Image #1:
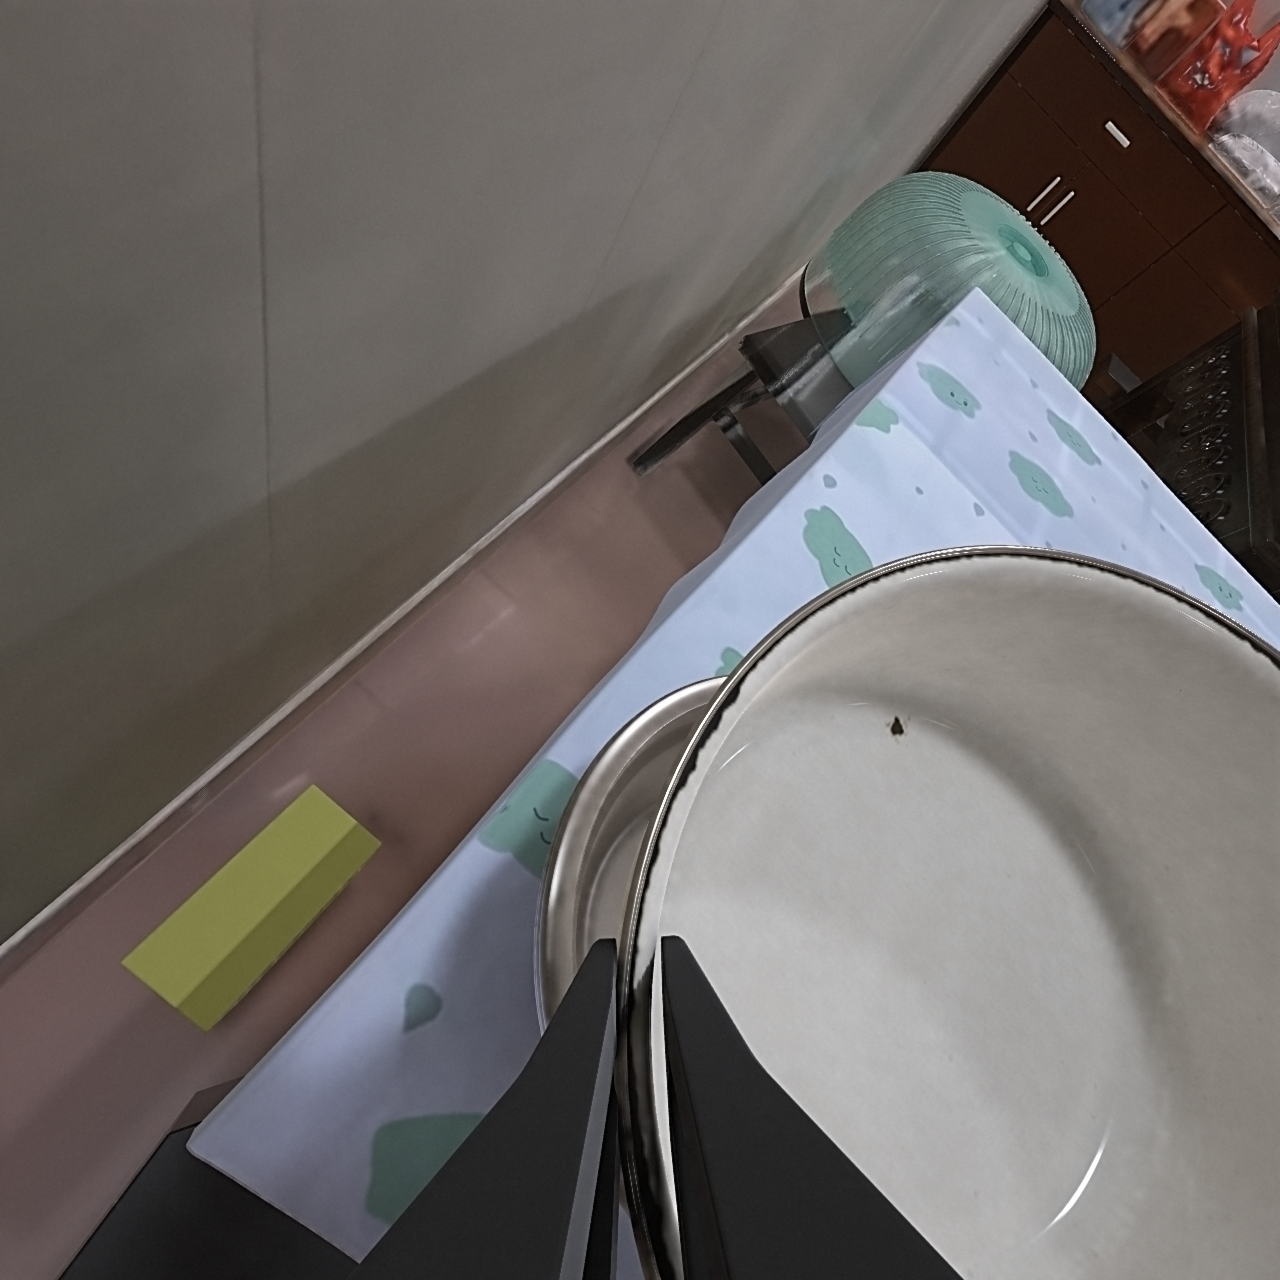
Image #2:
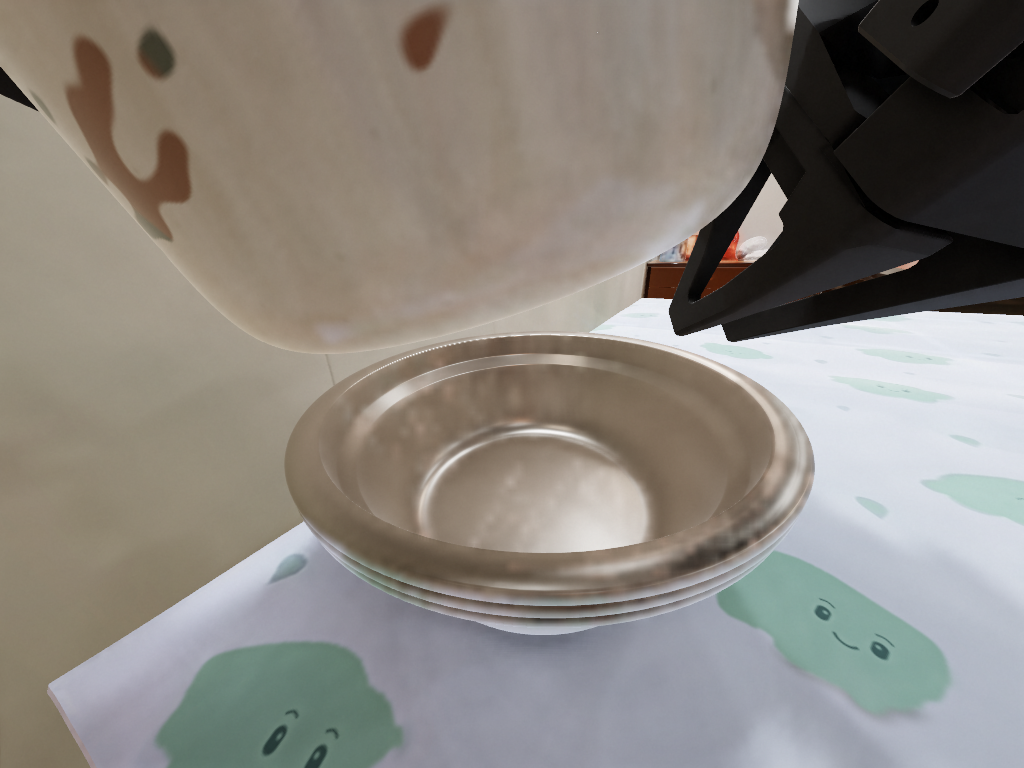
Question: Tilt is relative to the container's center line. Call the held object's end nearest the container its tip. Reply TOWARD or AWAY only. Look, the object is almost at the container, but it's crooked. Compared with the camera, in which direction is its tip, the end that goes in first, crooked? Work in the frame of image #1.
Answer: AWAY
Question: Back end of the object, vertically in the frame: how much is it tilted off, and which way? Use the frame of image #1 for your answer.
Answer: 6°, down
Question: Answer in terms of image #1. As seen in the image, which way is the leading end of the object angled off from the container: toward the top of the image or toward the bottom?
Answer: top
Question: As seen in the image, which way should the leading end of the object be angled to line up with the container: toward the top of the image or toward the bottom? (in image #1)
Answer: bottom
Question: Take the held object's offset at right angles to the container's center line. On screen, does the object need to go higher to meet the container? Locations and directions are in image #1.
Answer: Yes
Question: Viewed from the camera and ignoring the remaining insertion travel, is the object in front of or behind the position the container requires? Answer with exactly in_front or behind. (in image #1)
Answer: in_front
